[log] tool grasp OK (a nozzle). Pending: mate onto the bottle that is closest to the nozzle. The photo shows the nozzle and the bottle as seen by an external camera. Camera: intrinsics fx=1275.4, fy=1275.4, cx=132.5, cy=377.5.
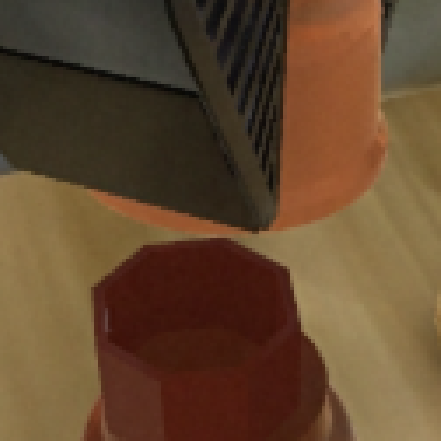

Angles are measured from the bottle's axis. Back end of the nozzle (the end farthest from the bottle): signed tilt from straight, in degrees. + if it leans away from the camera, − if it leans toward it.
6°
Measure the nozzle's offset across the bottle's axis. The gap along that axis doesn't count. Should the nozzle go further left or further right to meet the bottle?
left
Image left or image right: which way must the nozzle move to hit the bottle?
Image left
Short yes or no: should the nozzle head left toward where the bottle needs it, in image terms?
Yes
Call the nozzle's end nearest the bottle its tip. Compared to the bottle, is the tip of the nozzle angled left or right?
Left.
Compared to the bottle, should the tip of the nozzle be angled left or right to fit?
Right.
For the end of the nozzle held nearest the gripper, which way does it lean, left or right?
right
